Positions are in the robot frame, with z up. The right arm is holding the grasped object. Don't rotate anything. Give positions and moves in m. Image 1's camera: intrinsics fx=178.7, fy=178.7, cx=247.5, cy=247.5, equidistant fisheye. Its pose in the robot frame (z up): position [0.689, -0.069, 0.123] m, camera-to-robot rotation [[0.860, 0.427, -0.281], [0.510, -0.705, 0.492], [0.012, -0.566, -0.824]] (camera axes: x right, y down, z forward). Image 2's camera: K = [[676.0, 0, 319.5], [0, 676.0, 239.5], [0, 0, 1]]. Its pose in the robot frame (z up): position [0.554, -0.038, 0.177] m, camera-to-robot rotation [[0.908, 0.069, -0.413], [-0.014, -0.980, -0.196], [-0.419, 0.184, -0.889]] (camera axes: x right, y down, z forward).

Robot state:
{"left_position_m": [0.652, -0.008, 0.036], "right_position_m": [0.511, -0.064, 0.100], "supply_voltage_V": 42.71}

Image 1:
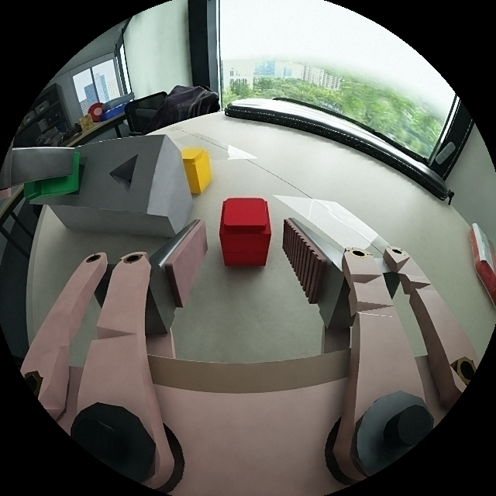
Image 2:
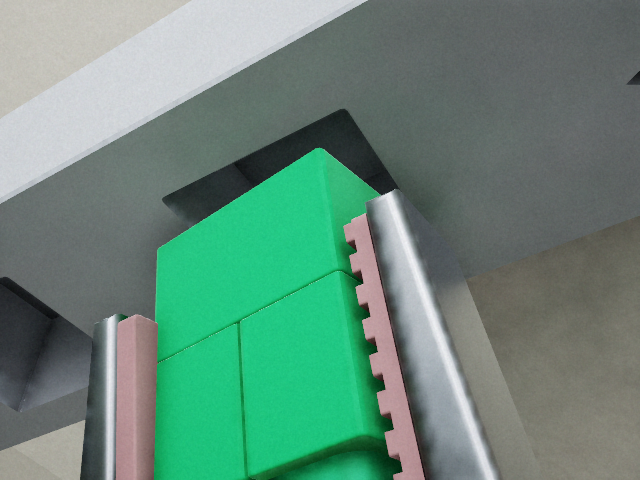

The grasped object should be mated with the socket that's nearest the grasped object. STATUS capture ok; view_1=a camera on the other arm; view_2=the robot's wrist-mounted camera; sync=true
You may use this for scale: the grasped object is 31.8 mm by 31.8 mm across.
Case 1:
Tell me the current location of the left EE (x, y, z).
[0.652, -0.008, 0.036]
